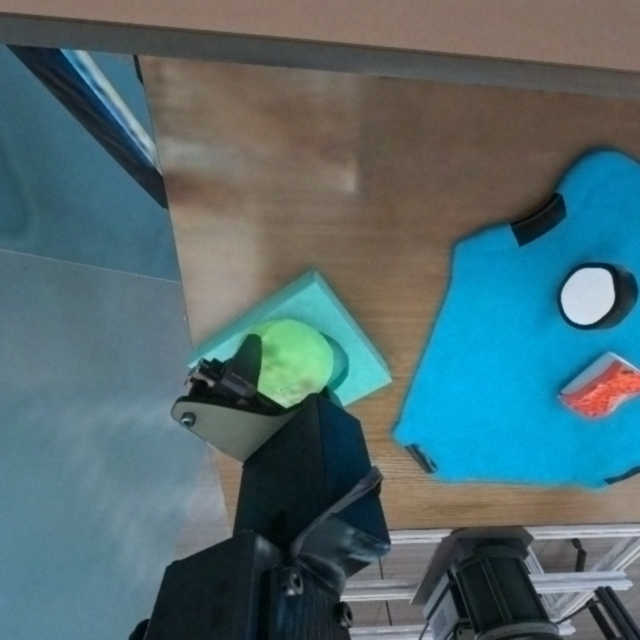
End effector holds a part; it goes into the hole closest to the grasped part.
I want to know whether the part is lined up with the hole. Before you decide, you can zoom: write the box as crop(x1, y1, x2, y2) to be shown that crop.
crop(170, 230, 390, 450)
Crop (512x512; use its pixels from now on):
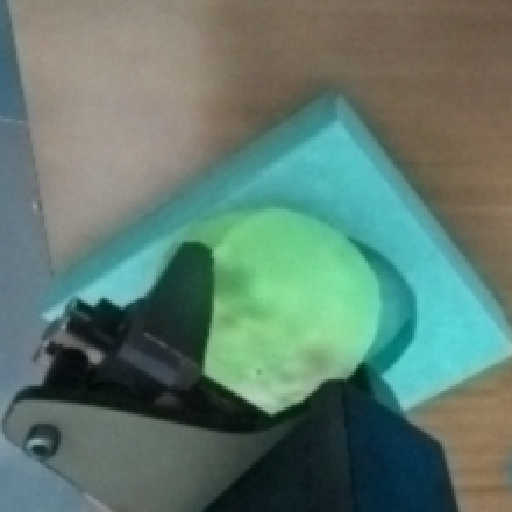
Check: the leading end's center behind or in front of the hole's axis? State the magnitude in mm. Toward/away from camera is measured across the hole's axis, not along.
in front, 13.5 mm
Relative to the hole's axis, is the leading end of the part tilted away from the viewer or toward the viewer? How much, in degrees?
0°
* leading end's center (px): [265, 303]
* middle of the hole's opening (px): [305, 325]
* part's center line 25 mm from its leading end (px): [258, 364]
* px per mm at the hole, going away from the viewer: 2.6
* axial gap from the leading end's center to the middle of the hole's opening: 7.2 mm
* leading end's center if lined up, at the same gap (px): [305, 341]
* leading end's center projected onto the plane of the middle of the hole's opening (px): [266, 288]
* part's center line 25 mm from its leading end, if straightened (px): [260, 365]
